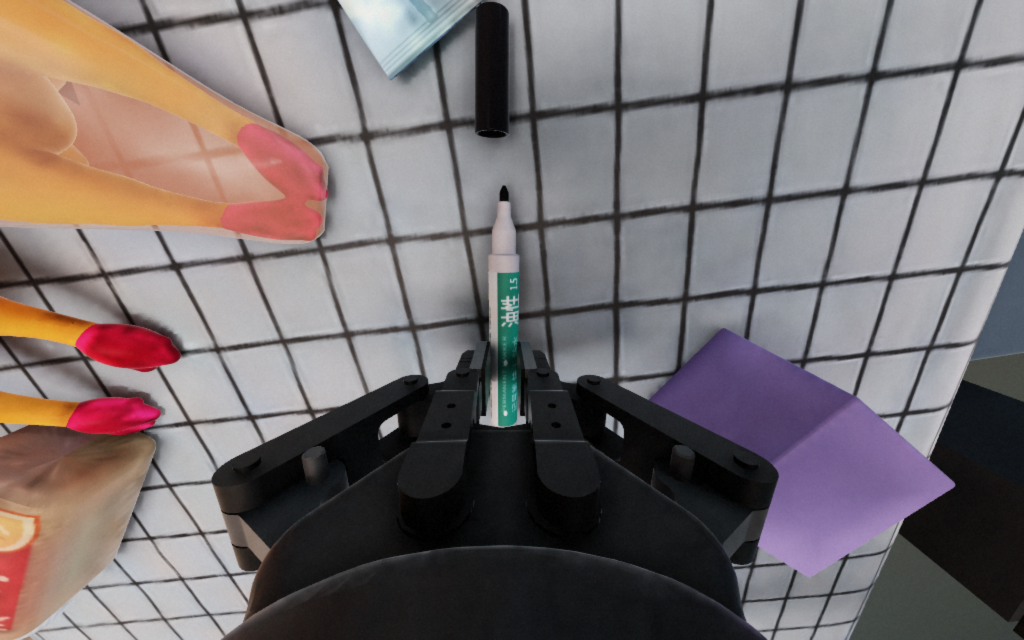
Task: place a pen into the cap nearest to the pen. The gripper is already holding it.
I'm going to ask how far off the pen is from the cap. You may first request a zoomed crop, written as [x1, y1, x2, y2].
[440, 110, 600, 270]
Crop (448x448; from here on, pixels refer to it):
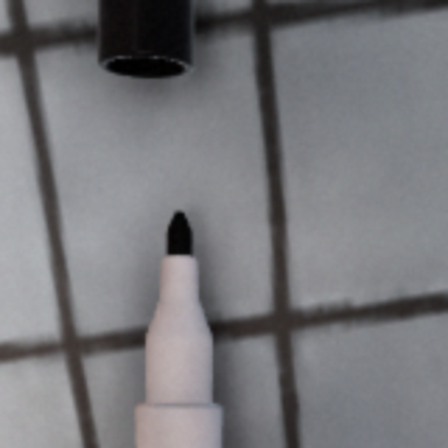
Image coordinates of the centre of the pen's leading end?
(179, 212)
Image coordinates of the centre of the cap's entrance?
(145, 67)
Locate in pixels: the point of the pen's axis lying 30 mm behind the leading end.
(179, 397)
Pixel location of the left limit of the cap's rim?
(107, 66)
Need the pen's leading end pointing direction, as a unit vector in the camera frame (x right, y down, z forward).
[0.01, -0.97, -0.24]
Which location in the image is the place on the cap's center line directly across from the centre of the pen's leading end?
(145, 210)
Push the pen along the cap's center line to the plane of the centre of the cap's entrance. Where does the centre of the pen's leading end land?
(181, 71)
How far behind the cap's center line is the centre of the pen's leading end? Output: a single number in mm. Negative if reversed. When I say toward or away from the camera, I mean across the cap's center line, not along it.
2
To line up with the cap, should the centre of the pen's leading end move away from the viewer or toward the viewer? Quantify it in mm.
Toward, 2 mm
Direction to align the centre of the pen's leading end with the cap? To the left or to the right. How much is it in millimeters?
Left, 6 mm
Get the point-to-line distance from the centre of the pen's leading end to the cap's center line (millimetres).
6 mm
